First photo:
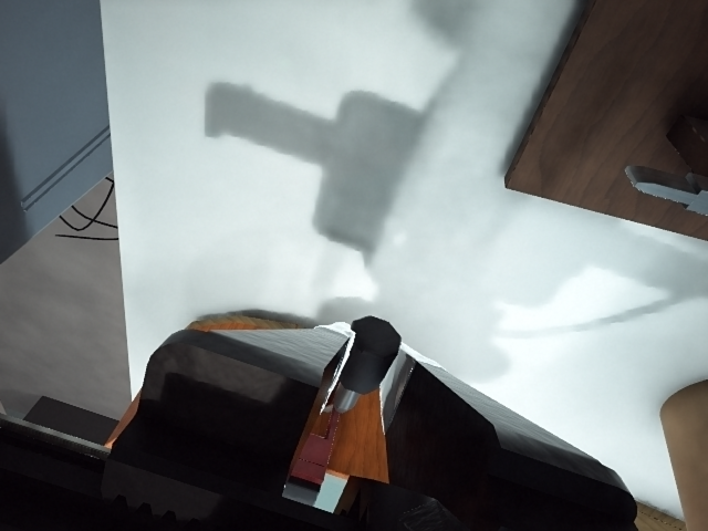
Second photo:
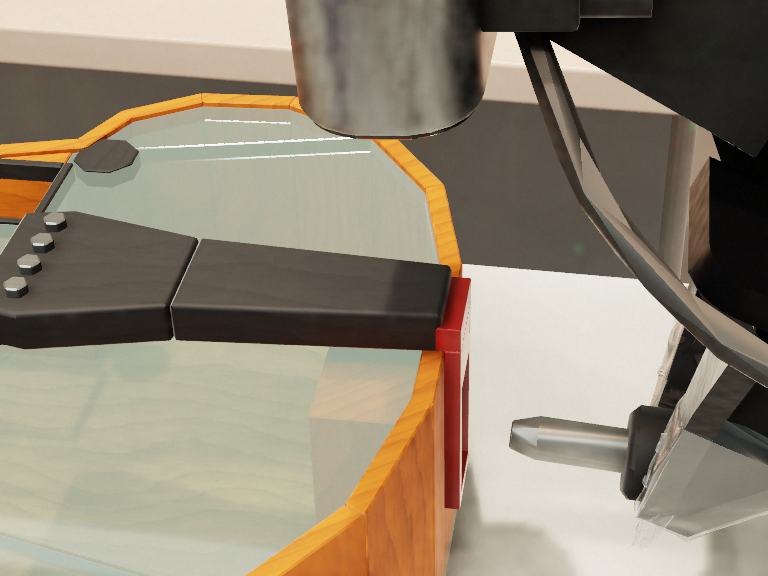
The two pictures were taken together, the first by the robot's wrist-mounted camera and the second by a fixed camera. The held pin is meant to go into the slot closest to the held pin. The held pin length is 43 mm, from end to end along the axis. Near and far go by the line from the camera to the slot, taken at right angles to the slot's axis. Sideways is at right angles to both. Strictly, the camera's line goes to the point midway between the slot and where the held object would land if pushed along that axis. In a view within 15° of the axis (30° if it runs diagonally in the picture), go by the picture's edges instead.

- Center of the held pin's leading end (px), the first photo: (340, 406)
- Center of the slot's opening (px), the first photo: (321, 405)
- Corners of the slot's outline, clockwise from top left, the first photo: (316, 375), (340, 383), (326, 437), (300, 429)
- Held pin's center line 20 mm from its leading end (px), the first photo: (356, 376)
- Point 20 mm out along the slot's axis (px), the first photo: (332, 378)
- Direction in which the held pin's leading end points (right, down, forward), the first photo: [-0.29, 0.73, 0.62]
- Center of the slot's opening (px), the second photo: (464, 421)
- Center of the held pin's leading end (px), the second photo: (510, 434)
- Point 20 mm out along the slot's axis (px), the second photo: (571, 430)
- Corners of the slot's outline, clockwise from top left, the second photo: (468, 353), (466, 450), (460, 487), (462, 388)
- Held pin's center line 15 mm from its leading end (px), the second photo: (592, 446)
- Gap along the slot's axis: 9.1 mm
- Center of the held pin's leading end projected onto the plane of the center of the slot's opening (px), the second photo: (461, 429)
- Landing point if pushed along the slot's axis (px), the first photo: (335, 418)
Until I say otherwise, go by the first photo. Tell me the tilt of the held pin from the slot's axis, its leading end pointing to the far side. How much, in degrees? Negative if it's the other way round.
-4
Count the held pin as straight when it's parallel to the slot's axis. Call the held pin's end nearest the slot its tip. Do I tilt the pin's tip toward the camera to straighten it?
No.
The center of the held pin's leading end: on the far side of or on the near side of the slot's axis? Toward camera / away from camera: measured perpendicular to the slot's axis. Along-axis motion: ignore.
Near side
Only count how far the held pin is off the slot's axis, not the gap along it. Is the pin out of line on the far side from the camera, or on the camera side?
On the camera side, 2.5 mm.
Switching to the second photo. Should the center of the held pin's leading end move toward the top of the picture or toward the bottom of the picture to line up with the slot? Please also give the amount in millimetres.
1.7 mm up
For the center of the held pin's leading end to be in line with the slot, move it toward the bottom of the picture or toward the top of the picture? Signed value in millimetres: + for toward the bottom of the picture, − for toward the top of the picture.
-1.7
